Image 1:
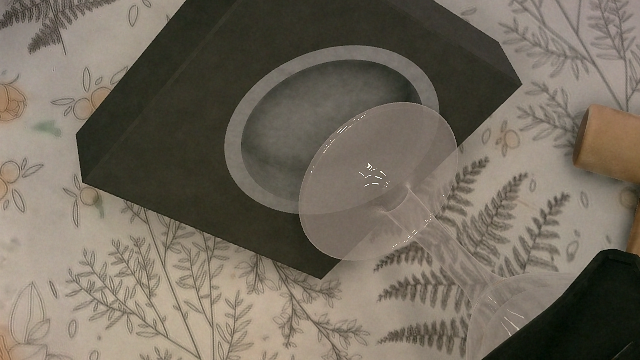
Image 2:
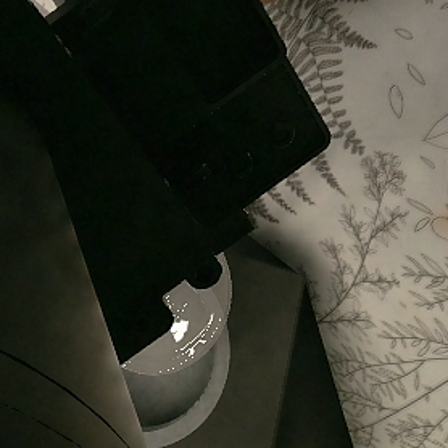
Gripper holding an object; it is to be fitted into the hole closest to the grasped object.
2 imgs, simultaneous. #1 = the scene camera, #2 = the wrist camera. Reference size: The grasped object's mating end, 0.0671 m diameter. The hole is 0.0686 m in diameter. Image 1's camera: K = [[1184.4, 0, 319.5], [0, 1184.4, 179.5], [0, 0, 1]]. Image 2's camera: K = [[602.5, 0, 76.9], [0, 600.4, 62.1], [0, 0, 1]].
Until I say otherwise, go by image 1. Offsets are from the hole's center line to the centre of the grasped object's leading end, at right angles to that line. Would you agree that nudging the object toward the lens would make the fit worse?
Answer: No
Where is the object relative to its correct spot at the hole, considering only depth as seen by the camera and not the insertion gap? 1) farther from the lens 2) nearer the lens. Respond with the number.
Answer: 1
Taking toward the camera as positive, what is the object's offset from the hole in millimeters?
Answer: -20.9 mm
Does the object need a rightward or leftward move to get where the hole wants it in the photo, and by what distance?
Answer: Leftward, 9.3 mm
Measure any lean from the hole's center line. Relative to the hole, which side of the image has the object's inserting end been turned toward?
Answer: Left
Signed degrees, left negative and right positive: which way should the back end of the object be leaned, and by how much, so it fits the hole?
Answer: -15.8°
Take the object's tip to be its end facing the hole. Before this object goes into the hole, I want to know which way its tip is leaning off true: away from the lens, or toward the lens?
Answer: Away from the lens
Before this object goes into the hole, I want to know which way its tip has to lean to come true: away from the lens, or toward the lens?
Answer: Toward the lens
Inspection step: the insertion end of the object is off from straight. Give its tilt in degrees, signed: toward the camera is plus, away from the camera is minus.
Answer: -5.0°
